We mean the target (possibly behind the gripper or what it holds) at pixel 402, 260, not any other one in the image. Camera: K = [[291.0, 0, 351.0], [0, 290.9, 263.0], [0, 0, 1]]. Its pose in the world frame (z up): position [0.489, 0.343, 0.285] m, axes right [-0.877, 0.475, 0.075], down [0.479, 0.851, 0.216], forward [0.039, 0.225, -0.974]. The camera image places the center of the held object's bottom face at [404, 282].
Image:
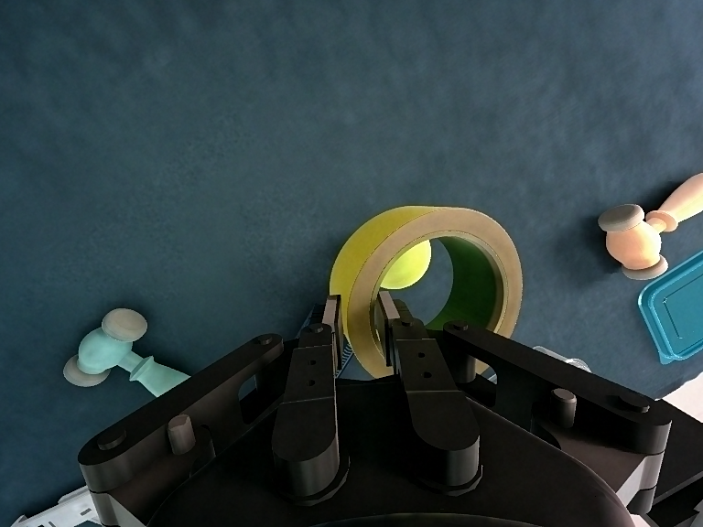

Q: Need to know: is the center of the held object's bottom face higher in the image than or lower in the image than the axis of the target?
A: Lower
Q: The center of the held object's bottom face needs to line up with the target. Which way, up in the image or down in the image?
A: Up
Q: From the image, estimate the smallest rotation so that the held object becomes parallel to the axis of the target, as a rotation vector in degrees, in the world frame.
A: [4, 9, 0]
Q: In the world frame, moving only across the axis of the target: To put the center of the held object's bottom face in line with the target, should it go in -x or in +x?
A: -x
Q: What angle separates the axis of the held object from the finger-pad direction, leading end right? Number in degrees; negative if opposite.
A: -13
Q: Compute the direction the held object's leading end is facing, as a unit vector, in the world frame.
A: [0.15, -0.07, -0.99]
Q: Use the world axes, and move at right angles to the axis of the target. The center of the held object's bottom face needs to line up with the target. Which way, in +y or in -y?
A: -y
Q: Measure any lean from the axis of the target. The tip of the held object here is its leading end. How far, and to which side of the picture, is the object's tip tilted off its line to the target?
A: 10° to the left
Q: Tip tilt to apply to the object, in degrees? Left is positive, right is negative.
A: -10°
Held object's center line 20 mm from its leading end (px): [417, 290]
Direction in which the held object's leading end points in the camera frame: [-0.24, -0.20, 0.95]
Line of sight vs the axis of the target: 18°
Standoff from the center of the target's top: 31.2 mm
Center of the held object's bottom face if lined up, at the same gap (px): [413, 269]
